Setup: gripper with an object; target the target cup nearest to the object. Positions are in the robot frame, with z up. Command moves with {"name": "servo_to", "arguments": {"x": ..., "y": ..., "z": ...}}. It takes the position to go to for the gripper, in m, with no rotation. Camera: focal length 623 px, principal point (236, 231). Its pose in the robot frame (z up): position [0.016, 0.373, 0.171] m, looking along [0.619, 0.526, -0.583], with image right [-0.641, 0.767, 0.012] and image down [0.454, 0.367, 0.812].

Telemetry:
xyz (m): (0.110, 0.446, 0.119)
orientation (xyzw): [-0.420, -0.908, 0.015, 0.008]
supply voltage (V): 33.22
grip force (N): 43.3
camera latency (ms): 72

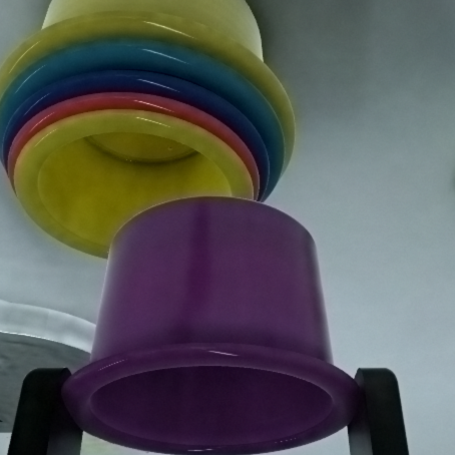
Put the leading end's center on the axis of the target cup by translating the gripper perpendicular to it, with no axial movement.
{"name": "servo_to", "arguments": {"x": 0.135, "y": 0.438, "z": 0.119}}
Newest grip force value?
43.3 N
